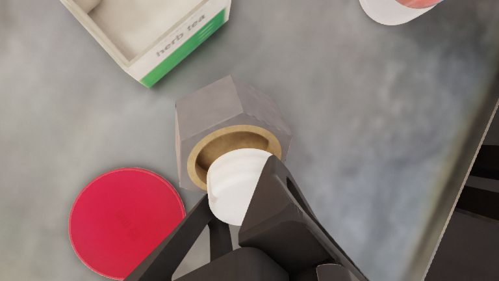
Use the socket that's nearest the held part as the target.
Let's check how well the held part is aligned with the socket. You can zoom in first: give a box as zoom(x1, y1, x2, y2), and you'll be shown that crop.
zoom(180, 90, 330, 240)
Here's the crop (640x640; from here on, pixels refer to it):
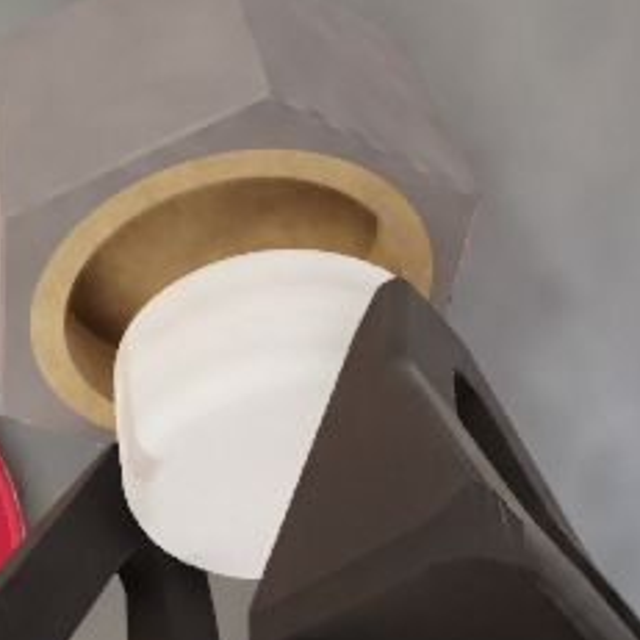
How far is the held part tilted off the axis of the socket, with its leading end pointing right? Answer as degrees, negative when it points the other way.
7.6
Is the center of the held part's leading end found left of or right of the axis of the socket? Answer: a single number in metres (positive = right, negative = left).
0.0034
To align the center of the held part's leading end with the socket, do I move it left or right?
left
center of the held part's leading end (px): (279,362)
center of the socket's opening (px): (236,309)
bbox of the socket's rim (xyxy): [63, 177, 401, 423]
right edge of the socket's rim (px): (400,261)
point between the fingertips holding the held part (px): (280,396)
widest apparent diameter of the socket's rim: 344 px
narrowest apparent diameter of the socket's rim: 237 px
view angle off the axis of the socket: 46.4 degrees
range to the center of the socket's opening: 19.3 cm
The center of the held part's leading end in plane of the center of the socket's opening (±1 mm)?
no
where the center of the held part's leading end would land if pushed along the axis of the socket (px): (261,304)
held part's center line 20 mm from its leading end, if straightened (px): (316,485)
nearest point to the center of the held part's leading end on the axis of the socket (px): (253,368)
